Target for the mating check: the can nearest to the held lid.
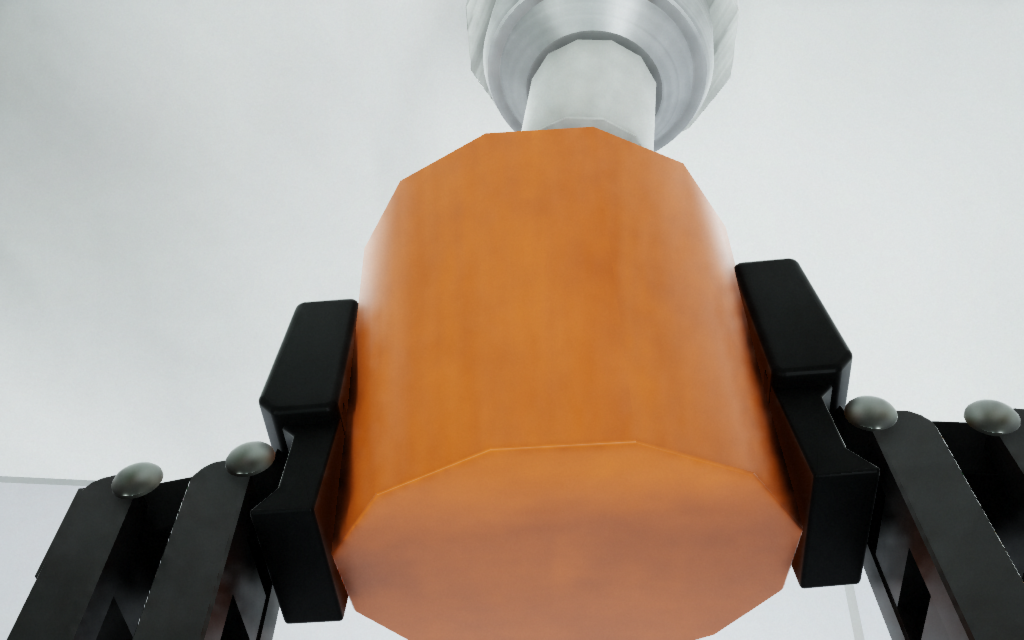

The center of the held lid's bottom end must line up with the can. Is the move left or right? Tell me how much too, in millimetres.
right, 3 mm

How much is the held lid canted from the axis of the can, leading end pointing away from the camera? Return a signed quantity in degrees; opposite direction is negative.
-2

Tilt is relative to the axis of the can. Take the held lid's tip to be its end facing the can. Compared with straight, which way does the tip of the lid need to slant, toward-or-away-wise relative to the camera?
Away from the camera

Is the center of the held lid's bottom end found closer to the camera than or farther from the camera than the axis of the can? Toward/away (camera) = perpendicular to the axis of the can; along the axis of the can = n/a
farther

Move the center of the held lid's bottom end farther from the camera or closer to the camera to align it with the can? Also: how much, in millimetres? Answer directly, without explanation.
closer, 1 mm

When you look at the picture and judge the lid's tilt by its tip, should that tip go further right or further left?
The tip should go further right.

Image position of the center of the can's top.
(583, 175)

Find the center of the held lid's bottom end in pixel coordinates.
(545, 269)

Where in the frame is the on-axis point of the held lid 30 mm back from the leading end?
(560, 482)

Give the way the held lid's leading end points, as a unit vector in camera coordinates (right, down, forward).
[-0.03, -0.75, 0.67]

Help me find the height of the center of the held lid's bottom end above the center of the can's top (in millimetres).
18 mm

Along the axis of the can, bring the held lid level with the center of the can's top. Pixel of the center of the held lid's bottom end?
(559, 178)

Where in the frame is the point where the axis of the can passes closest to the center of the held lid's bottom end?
(572, 267)
